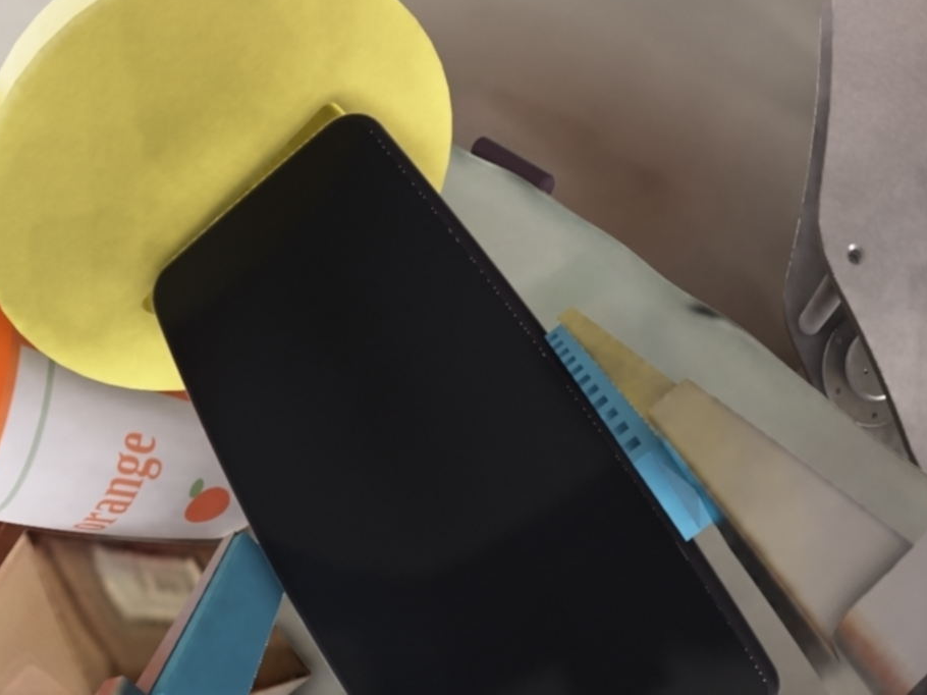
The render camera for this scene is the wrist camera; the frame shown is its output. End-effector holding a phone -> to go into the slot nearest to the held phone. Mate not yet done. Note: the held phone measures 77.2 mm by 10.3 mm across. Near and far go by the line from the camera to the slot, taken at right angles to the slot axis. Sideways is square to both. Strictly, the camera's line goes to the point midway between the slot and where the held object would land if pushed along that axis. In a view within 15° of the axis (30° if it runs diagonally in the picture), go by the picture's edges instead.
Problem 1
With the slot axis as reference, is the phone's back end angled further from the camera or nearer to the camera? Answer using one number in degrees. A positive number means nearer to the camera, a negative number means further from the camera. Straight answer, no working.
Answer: -14
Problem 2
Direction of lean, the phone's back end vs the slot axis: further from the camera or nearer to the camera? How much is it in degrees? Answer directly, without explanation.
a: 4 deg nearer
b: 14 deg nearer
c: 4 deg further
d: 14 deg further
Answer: d
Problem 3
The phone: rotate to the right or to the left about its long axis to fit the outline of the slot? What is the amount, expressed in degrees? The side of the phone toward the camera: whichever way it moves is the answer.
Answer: 0 deg
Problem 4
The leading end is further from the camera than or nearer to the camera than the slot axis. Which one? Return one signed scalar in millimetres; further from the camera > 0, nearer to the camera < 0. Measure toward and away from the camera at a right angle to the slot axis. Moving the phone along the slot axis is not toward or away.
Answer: -8.9
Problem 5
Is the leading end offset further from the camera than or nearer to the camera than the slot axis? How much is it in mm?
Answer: nearer, 8.9 mm
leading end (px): (249, 200)
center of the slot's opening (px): (243, 218)
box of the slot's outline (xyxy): [136, 98, 357, 322]
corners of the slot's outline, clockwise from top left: (330, 98), (357, 126), (171, 322), (136, 307)
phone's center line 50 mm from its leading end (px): (343, 363)
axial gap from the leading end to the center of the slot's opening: 6.0 mm
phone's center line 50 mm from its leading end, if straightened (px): (343, 334)
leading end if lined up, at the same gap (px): (251, 230)
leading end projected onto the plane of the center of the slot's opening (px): (241, 189)
